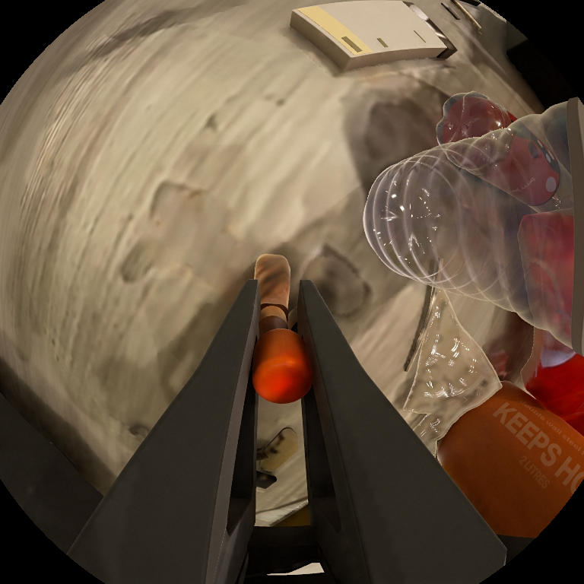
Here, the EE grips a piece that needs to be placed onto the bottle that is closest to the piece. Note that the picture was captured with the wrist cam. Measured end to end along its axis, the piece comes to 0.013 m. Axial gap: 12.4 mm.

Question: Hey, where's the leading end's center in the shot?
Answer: (280, 350)
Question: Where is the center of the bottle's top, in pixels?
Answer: (272, 330)
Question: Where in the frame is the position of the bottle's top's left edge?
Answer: (256, 332)
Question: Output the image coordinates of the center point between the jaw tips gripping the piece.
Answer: (279, 292)
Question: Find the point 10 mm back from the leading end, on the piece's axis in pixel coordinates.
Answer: (282, 374)
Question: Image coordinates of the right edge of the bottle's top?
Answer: (288, 329)
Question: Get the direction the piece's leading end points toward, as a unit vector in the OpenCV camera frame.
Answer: [-0.08, -0.28, 0.96]
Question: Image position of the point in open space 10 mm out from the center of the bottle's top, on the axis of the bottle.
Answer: (273, 346)
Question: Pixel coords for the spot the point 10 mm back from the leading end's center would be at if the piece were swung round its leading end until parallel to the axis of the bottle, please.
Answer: (283, 372)
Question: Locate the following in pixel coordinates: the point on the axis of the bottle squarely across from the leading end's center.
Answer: (273, 350)
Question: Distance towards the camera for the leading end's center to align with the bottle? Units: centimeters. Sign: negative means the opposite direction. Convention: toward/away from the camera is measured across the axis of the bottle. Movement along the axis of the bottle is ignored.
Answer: 0.0
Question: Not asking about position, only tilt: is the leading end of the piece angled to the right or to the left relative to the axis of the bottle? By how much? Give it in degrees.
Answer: 1° right
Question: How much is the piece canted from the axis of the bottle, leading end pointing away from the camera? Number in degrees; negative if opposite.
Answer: -2
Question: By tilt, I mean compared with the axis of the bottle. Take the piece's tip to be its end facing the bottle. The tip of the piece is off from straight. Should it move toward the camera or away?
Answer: away
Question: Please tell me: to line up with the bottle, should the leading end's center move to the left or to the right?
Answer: left
